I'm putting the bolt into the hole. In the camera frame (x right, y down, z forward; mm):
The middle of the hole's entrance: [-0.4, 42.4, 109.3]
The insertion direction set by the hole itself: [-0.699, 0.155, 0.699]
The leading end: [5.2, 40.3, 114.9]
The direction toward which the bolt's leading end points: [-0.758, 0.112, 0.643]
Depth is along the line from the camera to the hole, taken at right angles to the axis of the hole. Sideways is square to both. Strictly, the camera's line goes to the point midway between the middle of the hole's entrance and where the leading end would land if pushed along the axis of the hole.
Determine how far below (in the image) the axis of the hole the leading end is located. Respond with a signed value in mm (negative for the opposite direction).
-5
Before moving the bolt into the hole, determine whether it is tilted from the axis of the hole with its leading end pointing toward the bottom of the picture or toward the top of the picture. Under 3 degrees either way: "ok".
ok
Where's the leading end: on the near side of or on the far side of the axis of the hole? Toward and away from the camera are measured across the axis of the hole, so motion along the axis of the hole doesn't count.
Far side
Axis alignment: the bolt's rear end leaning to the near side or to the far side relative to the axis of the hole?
Far side
